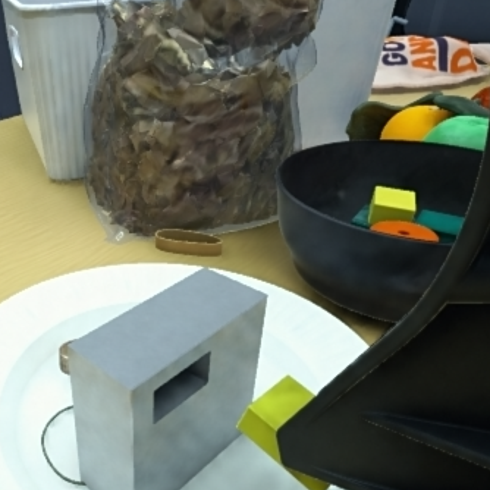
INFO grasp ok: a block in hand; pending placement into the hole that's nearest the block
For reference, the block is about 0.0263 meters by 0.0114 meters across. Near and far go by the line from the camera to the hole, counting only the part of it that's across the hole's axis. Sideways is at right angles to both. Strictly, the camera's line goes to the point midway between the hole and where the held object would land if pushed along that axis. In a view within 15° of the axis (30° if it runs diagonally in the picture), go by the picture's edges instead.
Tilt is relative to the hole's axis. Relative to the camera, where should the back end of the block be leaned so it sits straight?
Toward the camera
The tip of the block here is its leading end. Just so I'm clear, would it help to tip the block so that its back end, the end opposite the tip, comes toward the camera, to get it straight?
Yes
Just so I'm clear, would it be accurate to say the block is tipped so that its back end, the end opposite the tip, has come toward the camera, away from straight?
No
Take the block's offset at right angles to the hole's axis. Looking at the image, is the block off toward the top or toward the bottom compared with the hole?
It's off toward the top of the image.
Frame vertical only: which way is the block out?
Toward the top
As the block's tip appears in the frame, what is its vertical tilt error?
Tip tilted up
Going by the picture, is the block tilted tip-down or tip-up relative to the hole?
tip-up
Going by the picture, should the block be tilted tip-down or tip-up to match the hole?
tip-down
